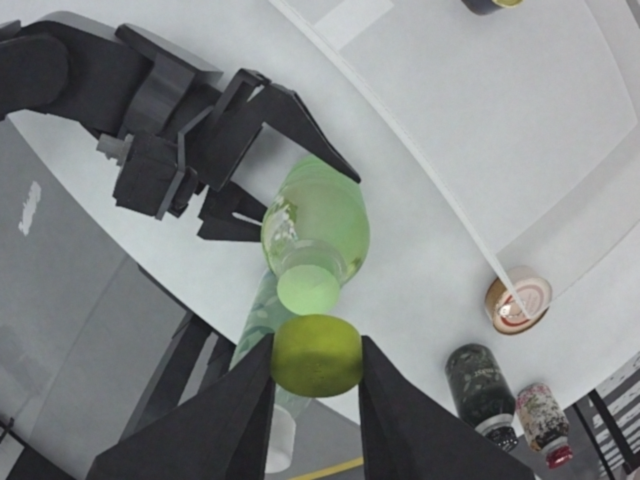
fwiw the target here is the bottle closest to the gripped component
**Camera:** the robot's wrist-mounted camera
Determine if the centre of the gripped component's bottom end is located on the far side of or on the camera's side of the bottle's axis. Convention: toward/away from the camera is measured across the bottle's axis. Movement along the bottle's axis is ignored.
Far side
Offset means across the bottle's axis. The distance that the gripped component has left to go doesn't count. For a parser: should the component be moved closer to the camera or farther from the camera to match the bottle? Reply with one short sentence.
It should be moved closer to the camera.
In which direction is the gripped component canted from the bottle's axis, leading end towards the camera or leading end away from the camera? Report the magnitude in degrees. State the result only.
Towards, 7°
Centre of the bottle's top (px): (308, 291)
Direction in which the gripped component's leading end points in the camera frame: [0.03, -0.53, 0.85]
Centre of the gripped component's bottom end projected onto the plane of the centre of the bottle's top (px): (320, 298)
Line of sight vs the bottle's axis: 35°
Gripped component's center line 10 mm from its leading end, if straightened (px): (316, 365)
